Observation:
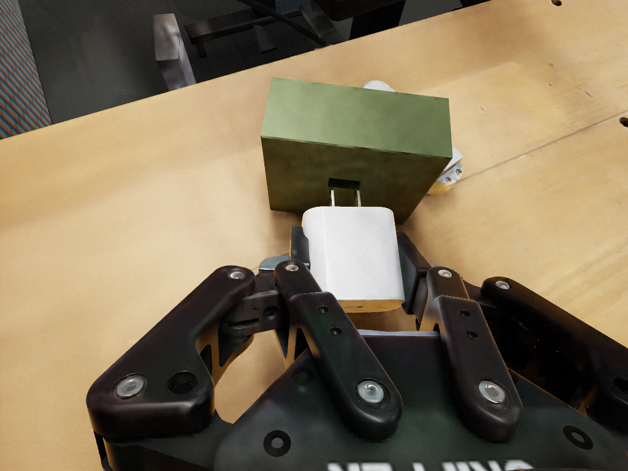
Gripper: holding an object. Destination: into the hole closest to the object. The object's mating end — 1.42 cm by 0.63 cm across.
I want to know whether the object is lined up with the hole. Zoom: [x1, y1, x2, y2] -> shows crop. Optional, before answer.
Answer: [280, 120, 460, 300]
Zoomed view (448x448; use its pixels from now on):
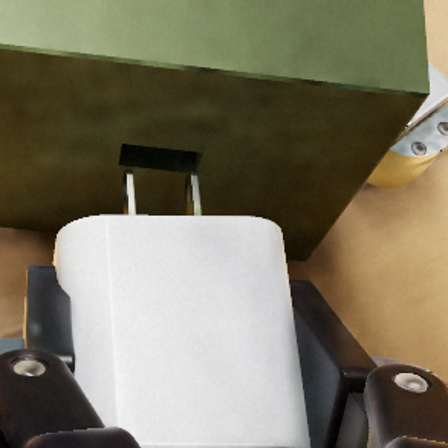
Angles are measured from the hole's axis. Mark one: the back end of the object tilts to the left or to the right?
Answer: right
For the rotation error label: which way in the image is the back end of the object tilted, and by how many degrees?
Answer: Right, 7°
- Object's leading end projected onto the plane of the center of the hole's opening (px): (160, 150)
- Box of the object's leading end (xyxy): [121, 165, 197, 182]
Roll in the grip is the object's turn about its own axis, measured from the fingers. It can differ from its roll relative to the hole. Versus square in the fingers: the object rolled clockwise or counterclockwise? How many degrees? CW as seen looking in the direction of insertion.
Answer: Counterclockwise, 1 deg
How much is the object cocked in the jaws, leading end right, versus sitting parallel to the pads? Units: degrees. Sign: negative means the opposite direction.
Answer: -2
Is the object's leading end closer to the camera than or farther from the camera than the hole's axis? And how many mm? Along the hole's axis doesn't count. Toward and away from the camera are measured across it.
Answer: Closer, 3.2 mm
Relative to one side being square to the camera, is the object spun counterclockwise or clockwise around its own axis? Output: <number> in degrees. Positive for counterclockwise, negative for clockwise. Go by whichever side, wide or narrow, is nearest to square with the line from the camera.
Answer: -12
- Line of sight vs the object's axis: 60 deg
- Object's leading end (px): (158, 174)
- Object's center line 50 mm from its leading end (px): (178, 421)
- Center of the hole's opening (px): (159, 159)
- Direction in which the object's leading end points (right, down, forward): [-0.03, -0.92, 0.39]
